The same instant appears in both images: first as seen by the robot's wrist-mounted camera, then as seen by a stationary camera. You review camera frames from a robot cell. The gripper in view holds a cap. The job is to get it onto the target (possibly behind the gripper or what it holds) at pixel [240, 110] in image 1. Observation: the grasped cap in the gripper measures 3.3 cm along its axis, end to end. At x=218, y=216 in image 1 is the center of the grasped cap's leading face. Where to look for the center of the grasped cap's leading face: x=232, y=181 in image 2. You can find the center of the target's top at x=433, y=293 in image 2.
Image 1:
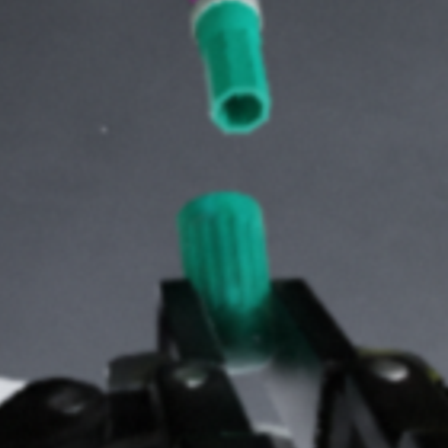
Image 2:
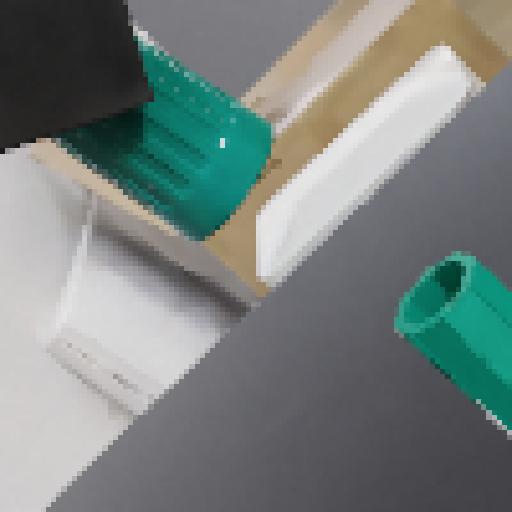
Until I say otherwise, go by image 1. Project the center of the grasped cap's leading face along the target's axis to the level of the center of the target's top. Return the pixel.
x=207, y=132
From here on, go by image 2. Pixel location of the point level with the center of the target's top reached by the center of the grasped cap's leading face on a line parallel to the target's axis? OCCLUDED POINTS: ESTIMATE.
x=381, y=320
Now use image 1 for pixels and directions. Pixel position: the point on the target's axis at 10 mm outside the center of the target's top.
x=245, y=141
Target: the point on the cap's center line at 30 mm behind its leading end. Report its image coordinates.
x=235, y=347
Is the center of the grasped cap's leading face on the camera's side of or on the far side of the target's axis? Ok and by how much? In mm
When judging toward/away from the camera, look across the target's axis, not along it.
Far side, 4.4 mm
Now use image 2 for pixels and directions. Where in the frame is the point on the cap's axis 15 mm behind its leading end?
x=131, y=112
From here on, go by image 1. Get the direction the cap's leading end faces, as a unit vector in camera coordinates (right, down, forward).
[-0.02, -0.85, 0.52]
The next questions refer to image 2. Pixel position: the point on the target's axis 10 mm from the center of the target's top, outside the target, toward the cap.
x=376, y=238
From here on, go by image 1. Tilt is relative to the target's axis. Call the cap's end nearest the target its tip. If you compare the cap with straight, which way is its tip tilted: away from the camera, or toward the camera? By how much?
Toward the camera, 9 degrees
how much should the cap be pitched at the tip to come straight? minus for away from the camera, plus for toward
-9°
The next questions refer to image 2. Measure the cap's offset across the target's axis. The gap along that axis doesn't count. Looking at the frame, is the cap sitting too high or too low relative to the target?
Too low
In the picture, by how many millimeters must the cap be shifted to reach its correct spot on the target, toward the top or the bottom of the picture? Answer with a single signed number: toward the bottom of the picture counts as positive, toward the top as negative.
-6.8 mm
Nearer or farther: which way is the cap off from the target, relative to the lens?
Farther
